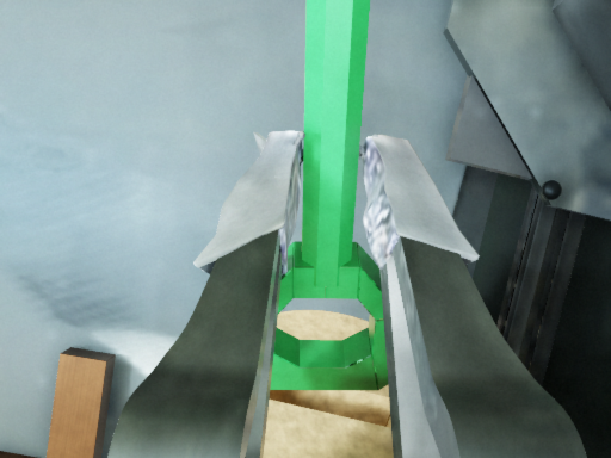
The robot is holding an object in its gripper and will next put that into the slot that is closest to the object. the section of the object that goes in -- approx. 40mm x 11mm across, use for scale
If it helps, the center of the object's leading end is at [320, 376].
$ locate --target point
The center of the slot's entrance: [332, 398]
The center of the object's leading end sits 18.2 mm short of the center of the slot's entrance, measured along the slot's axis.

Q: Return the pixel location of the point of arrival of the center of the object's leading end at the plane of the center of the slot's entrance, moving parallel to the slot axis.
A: [309, 417]
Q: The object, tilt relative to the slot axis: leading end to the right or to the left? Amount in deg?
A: Right, 9°
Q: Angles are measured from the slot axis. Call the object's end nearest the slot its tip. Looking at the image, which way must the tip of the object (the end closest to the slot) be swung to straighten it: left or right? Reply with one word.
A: left
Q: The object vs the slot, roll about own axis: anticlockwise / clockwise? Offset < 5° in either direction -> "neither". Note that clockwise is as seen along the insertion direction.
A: Anticlockwise
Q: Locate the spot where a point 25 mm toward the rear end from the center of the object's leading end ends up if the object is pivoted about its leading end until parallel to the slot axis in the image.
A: [338, 311]
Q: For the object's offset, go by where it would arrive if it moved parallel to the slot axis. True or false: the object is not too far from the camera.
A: True
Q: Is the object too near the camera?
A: Yes
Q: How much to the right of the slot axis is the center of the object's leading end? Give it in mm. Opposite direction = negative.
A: -5
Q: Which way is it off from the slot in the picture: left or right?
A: Left
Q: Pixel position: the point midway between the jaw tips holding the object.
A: [329, 136]
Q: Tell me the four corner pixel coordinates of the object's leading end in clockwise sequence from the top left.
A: [260, 361], [379, 362], [384, 391], [257, 390]
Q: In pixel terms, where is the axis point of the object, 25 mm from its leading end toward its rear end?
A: [323, 309]
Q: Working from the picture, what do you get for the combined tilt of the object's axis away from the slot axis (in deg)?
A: 9°
